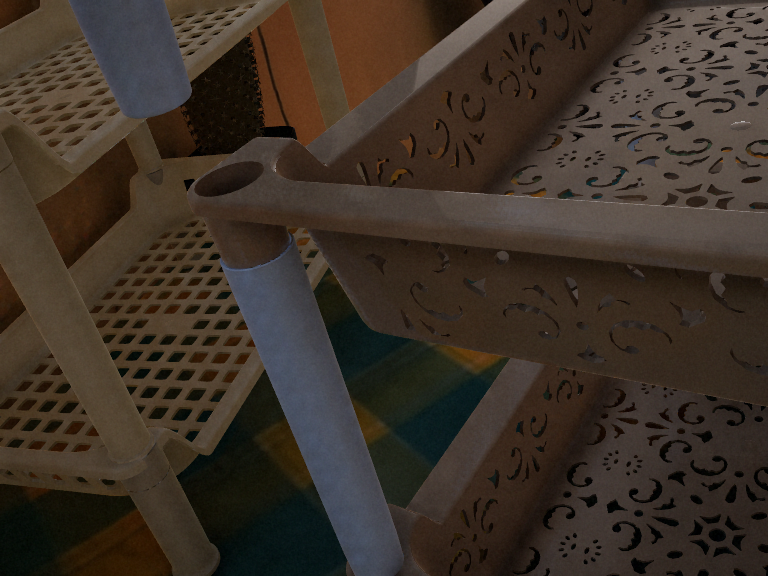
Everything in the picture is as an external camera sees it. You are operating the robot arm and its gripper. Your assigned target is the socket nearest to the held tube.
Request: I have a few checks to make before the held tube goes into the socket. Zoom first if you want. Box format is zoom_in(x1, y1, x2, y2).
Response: zoom_in(30, 0, 330, 300)
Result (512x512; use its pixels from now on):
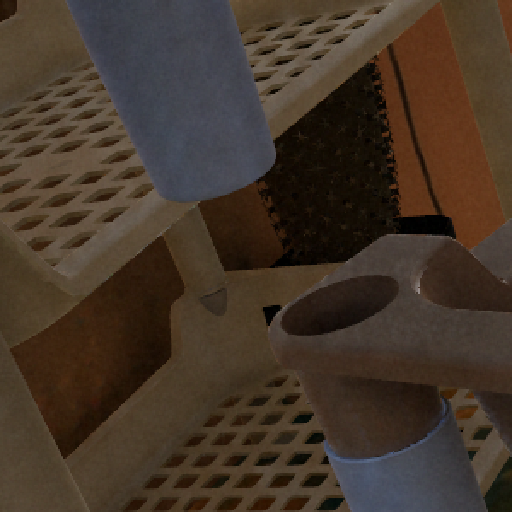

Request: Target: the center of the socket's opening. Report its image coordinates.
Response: x=340, y=305

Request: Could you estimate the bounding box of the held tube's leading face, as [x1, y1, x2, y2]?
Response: [157, 145, 278, 204]

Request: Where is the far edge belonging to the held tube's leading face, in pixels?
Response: x=211, y=153

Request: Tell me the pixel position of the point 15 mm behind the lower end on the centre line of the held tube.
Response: x=170, y=55

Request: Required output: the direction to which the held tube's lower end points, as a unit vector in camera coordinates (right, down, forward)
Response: [0.20, 0.78, 0.59]

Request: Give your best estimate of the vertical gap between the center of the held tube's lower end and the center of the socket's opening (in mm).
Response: 21

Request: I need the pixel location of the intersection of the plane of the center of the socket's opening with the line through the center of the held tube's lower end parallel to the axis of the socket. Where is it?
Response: x=280, y=328

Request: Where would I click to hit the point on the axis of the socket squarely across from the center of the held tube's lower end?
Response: x=281, y=150

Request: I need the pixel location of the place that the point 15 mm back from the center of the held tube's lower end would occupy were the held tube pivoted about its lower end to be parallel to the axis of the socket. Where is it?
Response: x=168, y=53

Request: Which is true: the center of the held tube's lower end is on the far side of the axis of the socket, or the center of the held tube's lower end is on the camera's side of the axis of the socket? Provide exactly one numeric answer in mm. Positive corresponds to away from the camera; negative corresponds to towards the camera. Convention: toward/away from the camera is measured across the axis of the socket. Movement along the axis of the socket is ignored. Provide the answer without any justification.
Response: -1

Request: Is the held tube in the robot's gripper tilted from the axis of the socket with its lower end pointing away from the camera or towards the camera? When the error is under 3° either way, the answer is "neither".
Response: away

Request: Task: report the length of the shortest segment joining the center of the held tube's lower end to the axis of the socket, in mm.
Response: 8
